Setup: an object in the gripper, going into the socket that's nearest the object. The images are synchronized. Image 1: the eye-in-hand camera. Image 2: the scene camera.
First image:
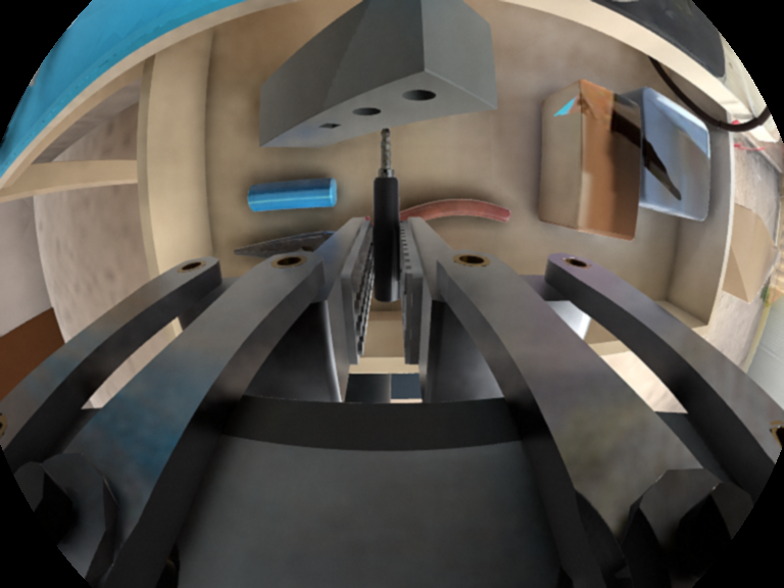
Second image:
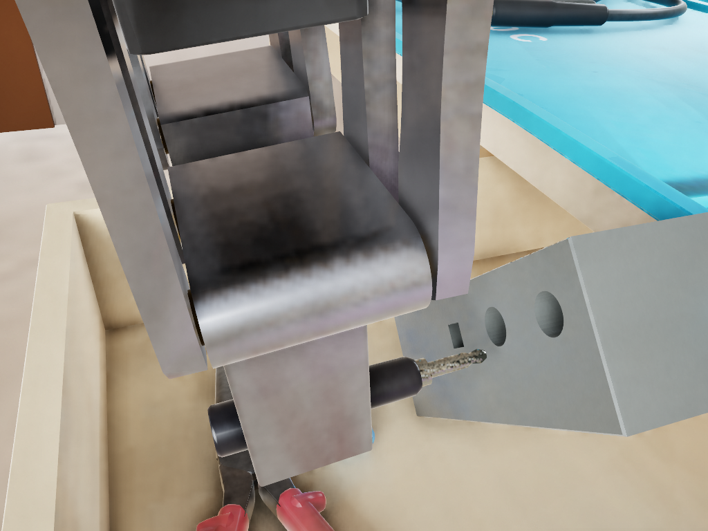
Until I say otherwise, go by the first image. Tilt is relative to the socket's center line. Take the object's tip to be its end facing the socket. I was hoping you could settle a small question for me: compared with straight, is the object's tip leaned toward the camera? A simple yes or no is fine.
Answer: Yes

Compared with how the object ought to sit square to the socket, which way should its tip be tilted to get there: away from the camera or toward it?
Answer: Away from the camera

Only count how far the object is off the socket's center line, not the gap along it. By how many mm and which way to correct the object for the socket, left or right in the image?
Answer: 6.2 mm left

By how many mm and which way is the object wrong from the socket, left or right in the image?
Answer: 6.2 mm right

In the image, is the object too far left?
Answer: No

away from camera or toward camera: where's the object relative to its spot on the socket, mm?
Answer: away from camera, 1.4 mm
